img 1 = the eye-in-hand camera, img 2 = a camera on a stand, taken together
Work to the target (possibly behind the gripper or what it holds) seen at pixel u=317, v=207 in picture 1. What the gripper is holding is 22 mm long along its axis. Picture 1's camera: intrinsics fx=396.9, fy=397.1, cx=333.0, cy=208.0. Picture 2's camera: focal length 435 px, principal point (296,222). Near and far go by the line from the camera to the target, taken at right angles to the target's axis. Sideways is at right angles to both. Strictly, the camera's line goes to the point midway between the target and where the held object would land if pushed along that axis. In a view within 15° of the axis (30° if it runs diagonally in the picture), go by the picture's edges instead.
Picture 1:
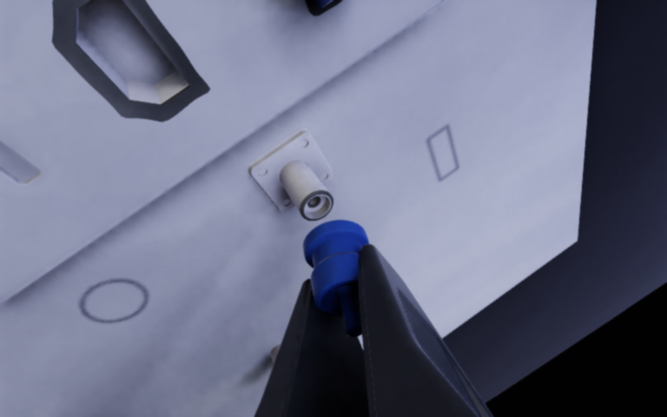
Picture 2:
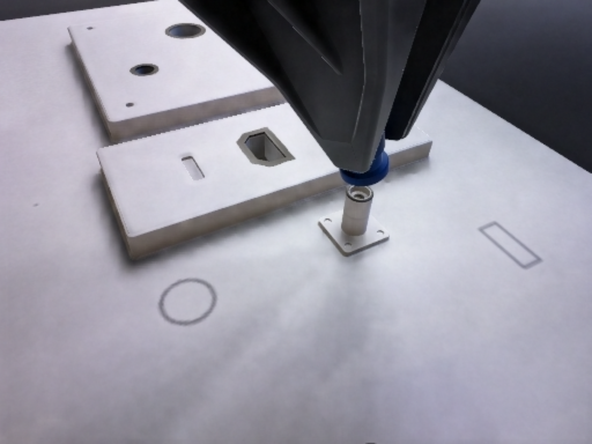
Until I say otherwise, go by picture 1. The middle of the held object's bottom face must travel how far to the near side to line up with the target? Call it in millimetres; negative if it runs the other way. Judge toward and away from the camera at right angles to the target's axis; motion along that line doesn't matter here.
1.8
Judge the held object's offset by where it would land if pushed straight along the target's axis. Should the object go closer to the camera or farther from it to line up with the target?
Closer
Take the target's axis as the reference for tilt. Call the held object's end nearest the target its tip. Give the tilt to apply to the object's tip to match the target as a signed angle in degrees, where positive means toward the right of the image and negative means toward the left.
-16°
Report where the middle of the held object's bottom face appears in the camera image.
(334,241)
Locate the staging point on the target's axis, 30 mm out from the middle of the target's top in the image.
(384,301)
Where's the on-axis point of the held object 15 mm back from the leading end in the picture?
(348,300)
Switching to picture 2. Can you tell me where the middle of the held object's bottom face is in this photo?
(364,169)
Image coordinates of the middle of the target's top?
(359,191)
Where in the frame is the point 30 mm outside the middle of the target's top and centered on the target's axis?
(375,101)
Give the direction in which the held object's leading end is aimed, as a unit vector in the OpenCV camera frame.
[0.22, 0.61, 0.76]
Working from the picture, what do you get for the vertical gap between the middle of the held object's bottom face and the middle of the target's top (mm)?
10.1 mm
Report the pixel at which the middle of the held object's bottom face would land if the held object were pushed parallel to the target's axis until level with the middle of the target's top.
(359,196)
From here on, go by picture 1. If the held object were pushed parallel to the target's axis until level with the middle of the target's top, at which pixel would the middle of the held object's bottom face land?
(316,214)
